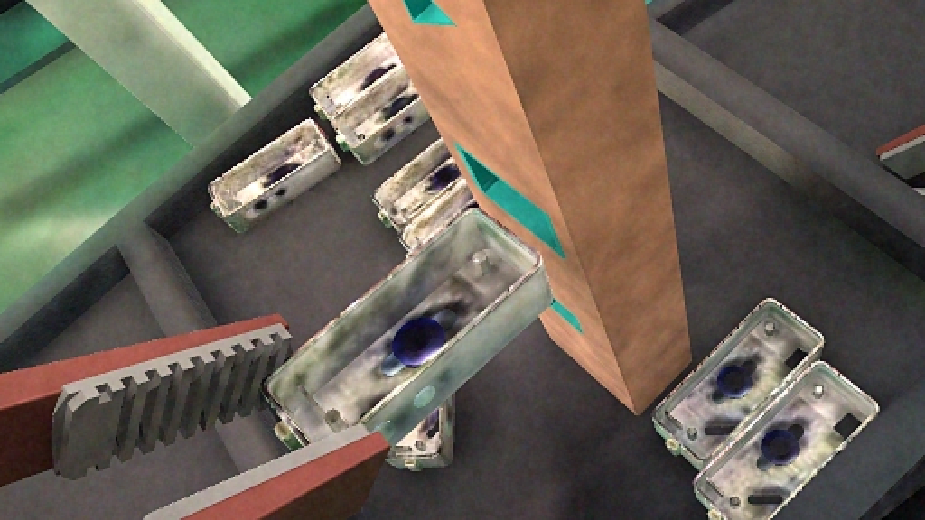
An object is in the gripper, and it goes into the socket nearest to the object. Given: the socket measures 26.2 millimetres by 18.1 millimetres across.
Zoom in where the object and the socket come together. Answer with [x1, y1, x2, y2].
[230, 20, 730, 520]
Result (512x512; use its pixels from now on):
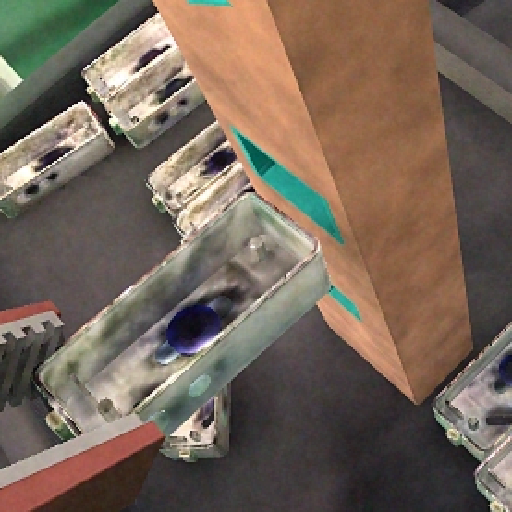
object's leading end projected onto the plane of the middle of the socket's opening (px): (323, 206)
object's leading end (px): (296, 232)

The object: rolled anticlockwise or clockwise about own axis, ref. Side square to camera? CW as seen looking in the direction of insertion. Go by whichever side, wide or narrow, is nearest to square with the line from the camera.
anticlockwise
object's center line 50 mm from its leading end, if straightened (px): (115, 410)

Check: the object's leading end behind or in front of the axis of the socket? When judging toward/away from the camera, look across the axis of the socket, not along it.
in front

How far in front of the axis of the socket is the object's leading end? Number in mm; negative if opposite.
10
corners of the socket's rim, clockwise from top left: (236, 131), (321, 198), (337, 239), (258, 174)

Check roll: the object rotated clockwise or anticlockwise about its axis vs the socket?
anticlockwise
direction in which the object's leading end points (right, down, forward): [0.74, -0.63, 0.24]
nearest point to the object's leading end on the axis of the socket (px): (262, 209)
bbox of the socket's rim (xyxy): [236, 131, 337, 239]
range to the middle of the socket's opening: 17.9 cm

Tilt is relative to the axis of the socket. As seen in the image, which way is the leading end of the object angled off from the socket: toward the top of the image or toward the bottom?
bottom

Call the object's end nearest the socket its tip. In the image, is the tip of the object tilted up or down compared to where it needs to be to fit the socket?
down
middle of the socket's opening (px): (287, 185)
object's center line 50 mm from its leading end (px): (103, 400)

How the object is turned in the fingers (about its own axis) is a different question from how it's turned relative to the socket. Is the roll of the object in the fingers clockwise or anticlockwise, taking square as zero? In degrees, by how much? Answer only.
anticlockwise, 9°

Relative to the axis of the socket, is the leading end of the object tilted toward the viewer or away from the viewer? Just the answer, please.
away

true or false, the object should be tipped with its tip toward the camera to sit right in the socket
true
